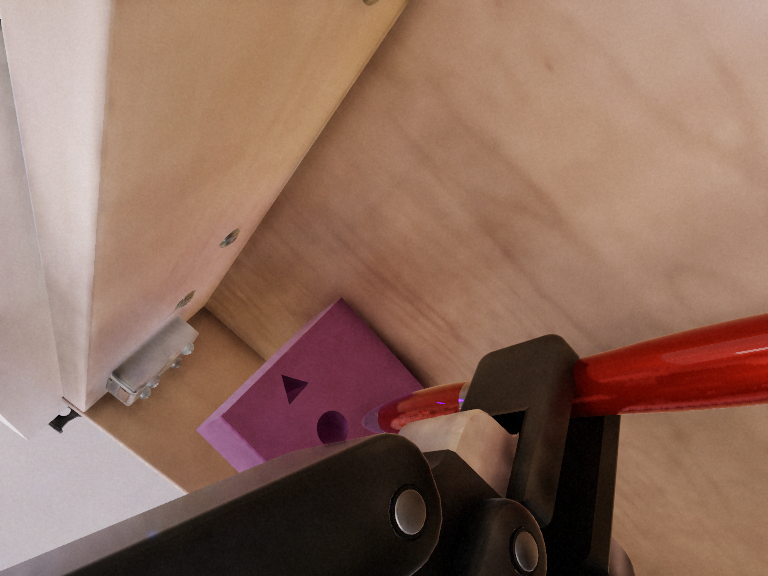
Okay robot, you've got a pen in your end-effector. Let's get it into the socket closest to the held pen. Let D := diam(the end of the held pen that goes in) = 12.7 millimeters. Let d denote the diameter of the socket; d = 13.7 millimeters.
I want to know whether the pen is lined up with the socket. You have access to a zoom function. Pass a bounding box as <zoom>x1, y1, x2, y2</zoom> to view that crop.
<zoom>310, 340, 470, 500</zoom>
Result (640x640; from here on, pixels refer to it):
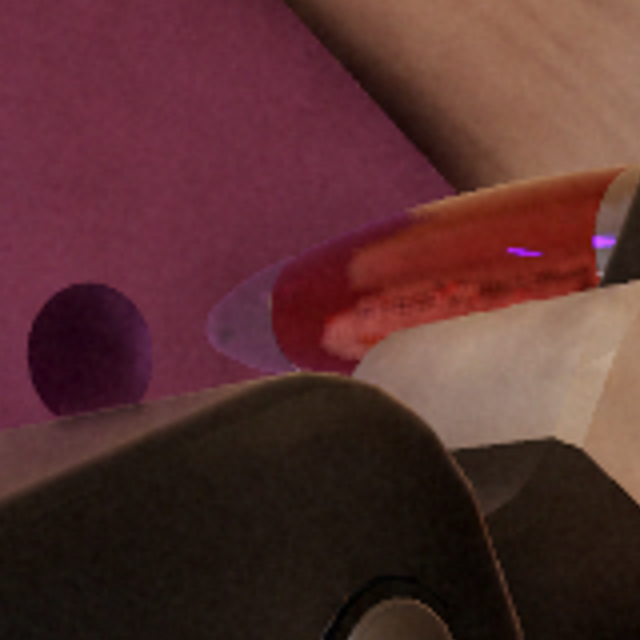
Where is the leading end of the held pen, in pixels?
(222, 329)
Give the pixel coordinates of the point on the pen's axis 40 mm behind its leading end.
(526, 281)
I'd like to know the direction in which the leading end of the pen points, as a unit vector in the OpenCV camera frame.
[-0.56, 0.33, 0.76]
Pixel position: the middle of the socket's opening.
(91, 354)
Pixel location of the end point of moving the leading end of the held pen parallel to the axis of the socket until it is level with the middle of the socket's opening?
(105, 356)
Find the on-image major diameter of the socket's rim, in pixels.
147 px
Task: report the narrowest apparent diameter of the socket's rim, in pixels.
125 px
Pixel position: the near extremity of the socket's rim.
(28, 369)
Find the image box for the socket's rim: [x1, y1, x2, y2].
[27, 282, 152, 428]
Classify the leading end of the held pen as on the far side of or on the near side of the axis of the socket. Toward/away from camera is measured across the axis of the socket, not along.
far side
